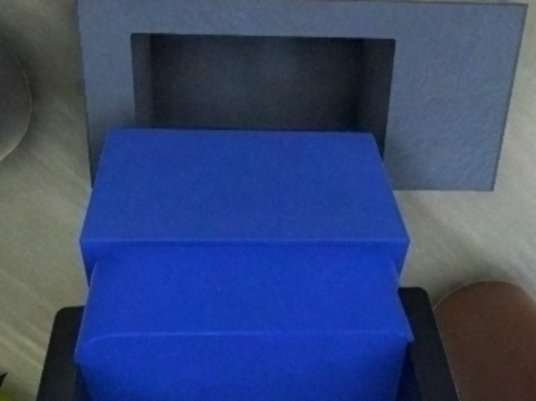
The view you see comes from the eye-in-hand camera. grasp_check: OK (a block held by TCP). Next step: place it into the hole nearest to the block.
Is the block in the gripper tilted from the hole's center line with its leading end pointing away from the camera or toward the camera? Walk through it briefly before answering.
If it were straight, the block would be seen about 20° from end-on
It's seen about 38° from end-on
Its rear end leans 38 - 20 = 18° away from the camera, so its leading end points toward the camera
=> Toward
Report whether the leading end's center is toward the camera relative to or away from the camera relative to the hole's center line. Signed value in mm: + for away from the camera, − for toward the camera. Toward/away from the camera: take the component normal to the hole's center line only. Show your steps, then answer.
Leading end at (241, 182), hole at (263, 102)
Gap along the axis ≈ 5.5 mm
Pushed straight in, it lands at (240, 175)
Its miss has a component of 69.8 px away from the camera
Scale that way ≈ 3.8 px/mm
Offset = 69.8 / 3.8 = 18.4 mm
=> +18.4
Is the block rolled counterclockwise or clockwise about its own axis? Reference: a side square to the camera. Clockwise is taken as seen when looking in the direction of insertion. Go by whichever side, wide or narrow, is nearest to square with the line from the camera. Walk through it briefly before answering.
Across its leading end, its midline runs from (114, 181) to (362, 183)
Square to the camera, that would run from (115, 187) to (363, 177)
So it's rolled about 4° clockwise
=> Clockwise
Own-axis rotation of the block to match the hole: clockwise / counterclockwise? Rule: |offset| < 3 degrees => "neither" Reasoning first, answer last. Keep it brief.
Across its leading end, its midline runs from (114, 181) to (362, 183)
Matched to the hole, that would run from (114, 182) to (363, 182)
So it's rolled about 1° clockwise
=> neither
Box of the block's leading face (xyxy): [107, 128, 373, 228]
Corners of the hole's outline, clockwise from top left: (130, 32), (396, 38), (382, 164), (137, 161)
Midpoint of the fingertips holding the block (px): (246, 308)
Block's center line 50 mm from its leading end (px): (248, 344)
